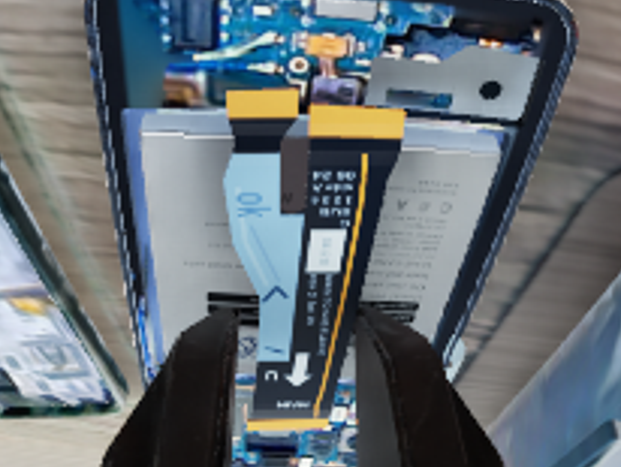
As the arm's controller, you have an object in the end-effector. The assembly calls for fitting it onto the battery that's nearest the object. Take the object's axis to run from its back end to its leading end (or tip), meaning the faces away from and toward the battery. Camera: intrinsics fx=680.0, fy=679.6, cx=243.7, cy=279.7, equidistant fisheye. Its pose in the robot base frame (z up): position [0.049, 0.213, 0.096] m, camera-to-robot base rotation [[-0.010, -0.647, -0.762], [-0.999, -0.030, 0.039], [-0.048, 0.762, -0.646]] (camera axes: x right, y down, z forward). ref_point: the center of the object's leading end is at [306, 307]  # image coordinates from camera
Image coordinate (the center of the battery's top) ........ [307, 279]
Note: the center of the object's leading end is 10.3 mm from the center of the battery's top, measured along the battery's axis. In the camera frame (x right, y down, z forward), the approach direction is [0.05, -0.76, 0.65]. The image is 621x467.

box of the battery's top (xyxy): [135, 130, 504, 379]
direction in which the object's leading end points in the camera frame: [0.02, -0.76, 0.64]
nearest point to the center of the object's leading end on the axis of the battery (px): [307, 322]
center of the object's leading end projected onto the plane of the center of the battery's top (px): [306, 264]

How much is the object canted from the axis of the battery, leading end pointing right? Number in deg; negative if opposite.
-1

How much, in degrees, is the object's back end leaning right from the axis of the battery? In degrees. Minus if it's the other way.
1

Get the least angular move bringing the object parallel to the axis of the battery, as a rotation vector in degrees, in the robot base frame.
[-1, 0, 0]

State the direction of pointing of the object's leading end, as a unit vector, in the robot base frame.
[0.00, 0.03, -1.00]

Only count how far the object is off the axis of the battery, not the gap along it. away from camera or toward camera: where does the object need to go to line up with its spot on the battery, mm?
away from camera, 4.4 mm

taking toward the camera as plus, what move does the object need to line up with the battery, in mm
-4.4 mm

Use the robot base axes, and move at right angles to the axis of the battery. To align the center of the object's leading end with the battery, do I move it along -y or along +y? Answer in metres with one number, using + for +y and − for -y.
-0.0005
